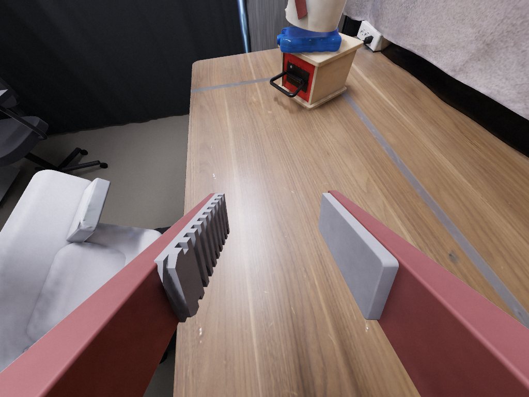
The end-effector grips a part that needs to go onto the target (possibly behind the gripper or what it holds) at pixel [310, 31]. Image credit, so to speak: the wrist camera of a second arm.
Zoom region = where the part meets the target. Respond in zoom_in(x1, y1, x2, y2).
zoom_in(270, 0, 390, 120)
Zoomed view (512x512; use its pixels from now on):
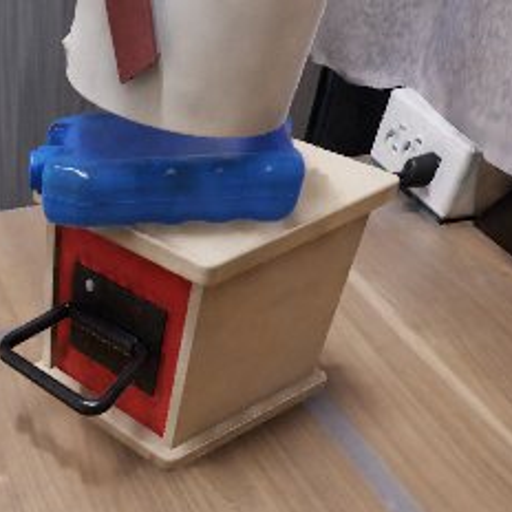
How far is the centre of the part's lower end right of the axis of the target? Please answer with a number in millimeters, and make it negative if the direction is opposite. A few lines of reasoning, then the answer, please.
Lower end at [174, 91], target at [171, 133]
Gap along the axis ≈ 14.3 mm
Pushed straight on, it lands at [169, 129]
Its miss has a component of 2.7 px left
Scale that way ≈ 1.89 px/mm
Offset = 2.7 / 1.89 = 1.4 mm
Final answer: -1.4
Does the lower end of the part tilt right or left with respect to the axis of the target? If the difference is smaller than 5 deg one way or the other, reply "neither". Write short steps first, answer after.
Lower end at [174, 91]
20 mm back along its center line: [188, 33]
If it were straight, that would be at [182, 32]
The difference has a component of 6.2 px right
At about 2.06 px/mm, that's 6.2 / 2.06 = 3.0 mm
Its tail end leans asin(3.0 / 20) = 9° that way, so its lower end points left
Final answer: Left
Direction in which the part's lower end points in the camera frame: [-0.10, 0.46, 0.88]
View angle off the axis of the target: 74 deg
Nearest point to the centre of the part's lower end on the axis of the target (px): [176, 95]
